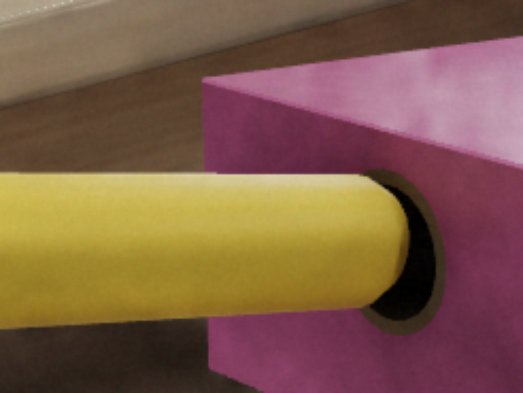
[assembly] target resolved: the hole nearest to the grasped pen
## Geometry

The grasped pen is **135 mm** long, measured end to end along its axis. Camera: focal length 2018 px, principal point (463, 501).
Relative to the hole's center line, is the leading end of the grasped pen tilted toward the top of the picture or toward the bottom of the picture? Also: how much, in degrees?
down, 8°

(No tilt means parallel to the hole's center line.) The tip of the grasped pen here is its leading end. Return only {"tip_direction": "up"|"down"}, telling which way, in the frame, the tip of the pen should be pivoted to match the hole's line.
{"tip_direction": "up"}

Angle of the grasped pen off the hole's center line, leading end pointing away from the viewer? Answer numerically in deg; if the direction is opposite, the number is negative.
2

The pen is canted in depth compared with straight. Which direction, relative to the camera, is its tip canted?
Away from the camera
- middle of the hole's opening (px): (389, 253)
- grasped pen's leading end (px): (375, 239)
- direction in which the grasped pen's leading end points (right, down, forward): [0.74, -0.11, 0.66]
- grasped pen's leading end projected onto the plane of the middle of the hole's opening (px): (384, 238)
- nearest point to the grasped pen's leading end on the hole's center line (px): (380, 255)
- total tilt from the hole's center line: 8°
